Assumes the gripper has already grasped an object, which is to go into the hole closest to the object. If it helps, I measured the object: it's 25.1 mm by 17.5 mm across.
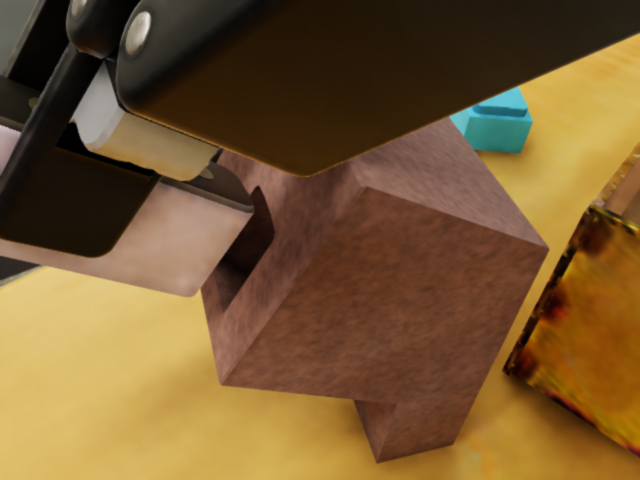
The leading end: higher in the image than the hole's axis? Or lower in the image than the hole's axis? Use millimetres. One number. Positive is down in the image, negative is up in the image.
-1.7
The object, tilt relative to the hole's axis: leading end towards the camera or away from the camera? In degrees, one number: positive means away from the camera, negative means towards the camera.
9.7
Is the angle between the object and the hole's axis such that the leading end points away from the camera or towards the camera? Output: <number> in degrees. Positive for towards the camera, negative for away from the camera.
-9.7
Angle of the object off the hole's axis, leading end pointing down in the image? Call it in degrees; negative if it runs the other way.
3.0
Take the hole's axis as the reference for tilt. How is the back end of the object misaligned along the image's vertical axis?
Tilted up
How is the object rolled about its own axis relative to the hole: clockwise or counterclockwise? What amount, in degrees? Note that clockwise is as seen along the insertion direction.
6.7 degrees counterclockwise
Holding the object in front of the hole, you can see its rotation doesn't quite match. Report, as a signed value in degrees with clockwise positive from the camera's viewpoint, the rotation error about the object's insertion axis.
-6.7 degrees
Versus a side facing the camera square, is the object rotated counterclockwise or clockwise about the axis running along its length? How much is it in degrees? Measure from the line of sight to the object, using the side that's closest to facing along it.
28.8 degrees clockwise
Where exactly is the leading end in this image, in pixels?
(219, 234)
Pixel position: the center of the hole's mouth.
(241, 247)
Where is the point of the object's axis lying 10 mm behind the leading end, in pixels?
(181, 222)
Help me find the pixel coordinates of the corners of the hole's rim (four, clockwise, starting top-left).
(259, 180), (277, 233), (223, 314), (210, 259)
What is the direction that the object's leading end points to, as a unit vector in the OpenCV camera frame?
[0.70, 0.25, 0.67]
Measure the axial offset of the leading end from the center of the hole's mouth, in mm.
6.7
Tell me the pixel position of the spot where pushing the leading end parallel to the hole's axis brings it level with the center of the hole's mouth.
(246, 241)
